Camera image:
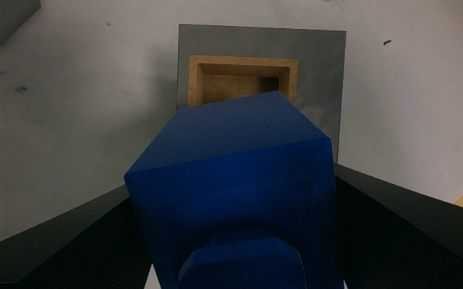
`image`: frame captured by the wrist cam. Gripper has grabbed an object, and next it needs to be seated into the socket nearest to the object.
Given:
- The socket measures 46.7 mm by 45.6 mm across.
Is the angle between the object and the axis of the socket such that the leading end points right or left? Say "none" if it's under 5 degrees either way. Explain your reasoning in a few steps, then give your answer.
Leading end at (236, 147)
50 mm back along its center line: (240, 201)
If it were straight, that would be at (239, 160)
The difference has a component of 0.8 px right
At about 3.37 px/mm, that's 0.8 / 3.37 = 0.2 mm
Its back end leans asin(0.2 / 50) = 0° that way
Final answer: none
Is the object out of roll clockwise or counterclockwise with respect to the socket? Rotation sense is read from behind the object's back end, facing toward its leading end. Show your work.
Across its leading end, its midline runs from (188, 155) to (285, 138)
Matched to the socket, that would run from (187, 145) to (286, 149)
So it's rolled about 13° counterclockwise
Final answer: counterclockwise
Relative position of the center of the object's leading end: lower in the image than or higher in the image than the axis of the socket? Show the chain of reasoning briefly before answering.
Leading end at (236, 147), socket at (241, 110)
Gap along the axis ≈ 14.3 mm
Pushed straight in, it lands at (236, 144)
Its miss has a component of 34.4 px down in the image
Scale that way ≈ 1.96 px/mm
Offset = 34.4 / 1.96 = 17.6 mm
Final answer: lower
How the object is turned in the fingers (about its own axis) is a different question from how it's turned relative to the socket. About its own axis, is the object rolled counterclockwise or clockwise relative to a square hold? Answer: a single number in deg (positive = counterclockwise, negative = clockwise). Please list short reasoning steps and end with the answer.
Across its leading end, its midline runs from (188, 155) to (285, 138)
Square in the fingers, that would run from (187, 150) to (286, 143)
So it's rolled about 7° counterclockwise
Final answer: 7
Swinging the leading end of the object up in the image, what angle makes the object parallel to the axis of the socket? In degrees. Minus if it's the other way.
-14
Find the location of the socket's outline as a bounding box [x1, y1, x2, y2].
[194, 62, 290, 156]
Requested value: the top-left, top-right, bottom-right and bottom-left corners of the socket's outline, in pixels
(197, 62), (290, 66), (285, 156), (194, 153)
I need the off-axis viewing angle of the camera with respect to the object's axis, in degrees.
19
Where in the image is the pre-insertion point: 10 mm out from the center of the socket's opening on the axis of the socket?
(242, 109)
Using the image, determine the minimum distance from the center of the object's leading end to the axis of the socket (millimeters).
17.7
